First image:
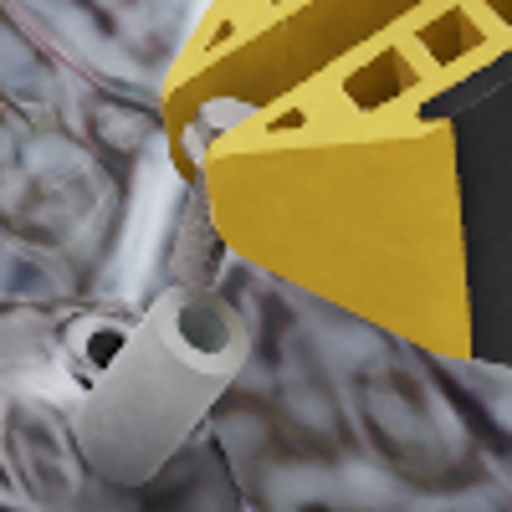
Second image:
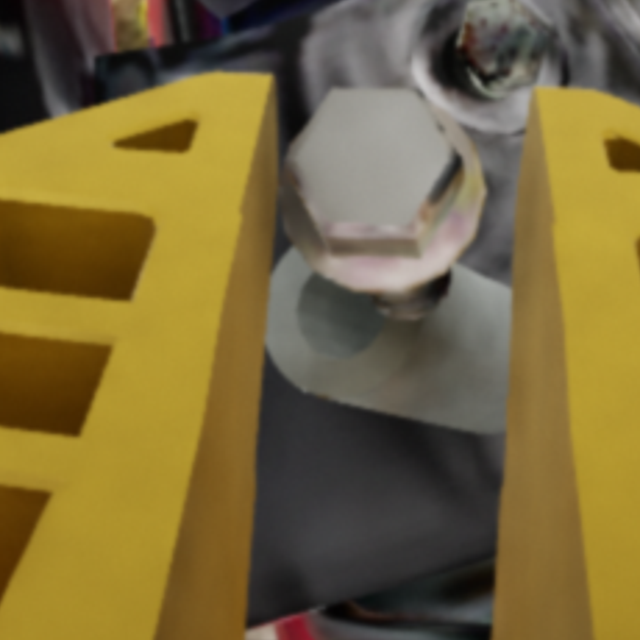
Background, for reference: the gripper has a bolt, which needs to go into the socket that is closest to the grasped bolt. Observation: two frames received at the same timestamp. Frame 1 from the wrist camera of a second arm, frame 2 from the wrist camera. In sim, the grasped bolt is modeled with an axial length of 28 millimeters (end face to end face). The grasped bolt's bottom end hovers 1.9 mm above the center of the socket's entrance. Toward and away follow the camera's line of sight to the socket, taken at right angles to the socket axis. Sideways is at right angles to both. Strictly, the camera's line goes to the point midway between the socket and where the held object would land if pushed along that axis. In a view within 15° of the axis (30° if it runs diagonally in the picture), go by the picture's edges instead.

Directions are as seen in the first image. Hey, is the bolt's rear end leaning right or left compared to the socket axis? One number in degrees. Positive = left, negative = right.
16

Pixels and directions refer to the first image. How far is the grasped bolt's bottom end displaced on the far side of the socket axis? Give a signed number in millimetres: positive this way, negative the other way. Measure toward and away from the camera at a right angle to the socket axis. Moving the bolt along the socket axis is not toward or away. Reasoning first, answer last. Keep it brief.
The first image: leading end at [191, 278], socket at [202, 328]
The second image: leading end at [407, 280], socket at [340, 308]
Let g be the gap along the axis, d the offset away from the first image's camera, and s the offset to the right in the first image
s ≈ -5.5 mm
In the first image it looks 4.5 mm out along the axis: 0.68 g + 0.73 d + 0.01 s = 4.5
In the second image it looks -4.1 mm out along the axis: 0.49 g - 0.83 d + 0.25 s = -4.1
Solving: g = 1.9 mm, d = 4.4 mm
Final answer: 4.4

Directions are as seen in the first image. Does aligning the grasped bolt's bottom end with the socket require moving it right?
yes

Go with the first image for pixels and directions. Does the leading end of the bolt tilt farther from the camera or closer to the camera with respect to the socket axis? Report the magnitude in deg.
14° closer

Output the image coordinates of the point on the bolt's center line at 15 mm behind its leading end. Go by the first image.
[218, 191]

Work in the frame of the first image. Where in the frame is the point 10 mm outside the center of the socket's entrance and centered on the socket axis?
[231, 291]

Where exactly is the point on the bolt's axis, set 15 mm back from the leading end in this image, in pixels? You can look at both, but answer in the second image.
[392, 223]

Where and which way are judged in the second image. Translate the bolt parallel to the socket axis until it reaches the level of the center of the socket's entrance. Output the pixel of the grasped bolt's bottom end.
[417, 284]

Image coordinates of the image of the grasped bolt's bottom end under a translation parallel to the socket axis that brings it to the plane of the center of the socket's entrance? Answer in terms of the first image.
[185, 285]
